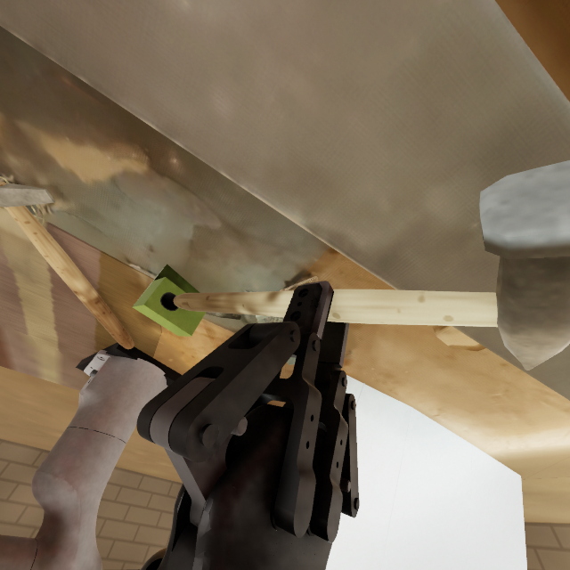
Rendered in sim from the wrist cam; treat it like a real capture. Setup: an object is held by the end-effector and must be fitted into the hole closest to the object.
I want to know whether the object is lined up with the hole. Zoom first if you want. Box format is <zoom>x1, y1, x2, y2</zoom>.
<zoom>150, 240, 260, 350</zoom>
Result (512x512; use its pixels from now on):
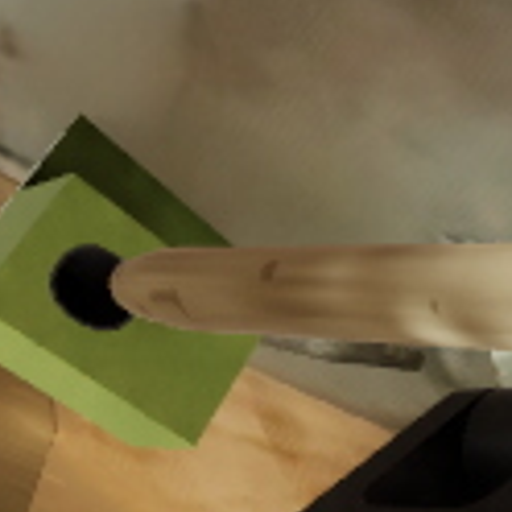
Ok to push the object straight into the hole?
No. Swing the object's tail end 5 deg toward the top of the picture, pivoting on its leading end. Shift the object 1.8 mm toward the top of the picture and 6.7 mm further from the camera. Then push it straight in.
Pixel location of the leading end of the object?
(140, 287)
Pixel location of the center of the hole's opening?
(97, 288)
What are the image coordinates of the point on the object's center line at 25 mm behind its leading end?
(193, 288)
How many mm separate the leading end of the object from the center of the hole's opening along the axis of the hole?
37.2 mm
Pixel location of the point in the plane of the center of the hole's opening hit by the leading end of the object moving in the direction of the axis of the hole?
(73, 299)
